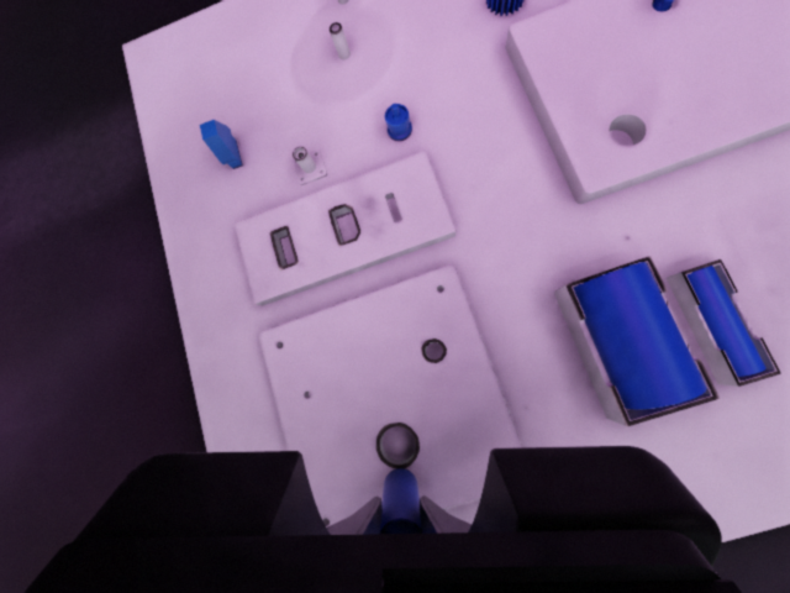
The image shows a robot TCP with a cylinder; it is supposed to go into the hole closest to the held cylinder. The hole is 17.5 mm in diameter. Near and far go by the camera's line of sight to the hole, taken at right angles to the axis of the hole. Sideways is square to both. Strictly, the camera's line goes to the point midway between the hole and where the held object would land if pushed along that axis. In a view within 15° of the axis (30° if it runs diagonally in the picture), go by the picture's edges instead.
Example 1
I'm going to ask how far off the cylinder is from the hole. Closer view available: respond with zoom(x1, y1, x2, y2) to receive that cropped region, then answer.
zoom(320, 390, 490, 560)
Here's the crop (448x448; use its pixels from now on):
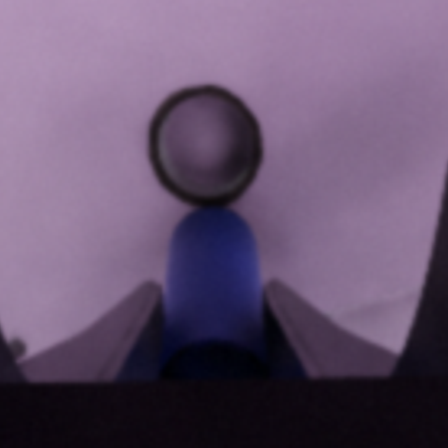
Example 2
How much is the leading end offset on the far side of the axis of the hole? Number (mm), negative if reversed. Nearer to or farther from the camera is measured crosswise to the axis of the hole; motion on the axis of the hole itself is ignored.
14.2
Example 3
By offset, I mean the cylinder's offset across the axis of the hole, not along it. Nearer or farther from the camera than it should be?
farther
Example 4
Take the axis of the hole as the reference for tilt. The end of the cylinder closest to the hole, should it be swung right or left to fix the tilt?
It should be swung right.
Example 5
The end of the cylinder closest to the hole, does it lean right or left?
It leans left.
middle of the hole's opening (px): (205, 146)
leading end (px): (212, 251)
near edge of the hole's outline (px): (225, 100)
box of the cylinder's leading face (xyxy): [168, 204, 257, 299]
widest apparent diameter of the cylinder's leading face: 95 px
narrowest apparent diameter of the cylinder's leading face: 89 px
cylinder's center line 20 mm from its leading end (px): (213, 303)
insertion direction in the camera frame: [0.14, 0.16, 0.98]
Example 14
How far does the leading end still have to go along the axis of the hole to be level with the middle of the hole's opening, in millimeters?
Can't tell exactly from nearly end-on: about 0 to 10 mm. A side view would settle it.
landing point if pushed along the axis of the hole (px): (216, 242)
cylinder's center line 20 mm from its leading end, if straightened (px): (197, 295)
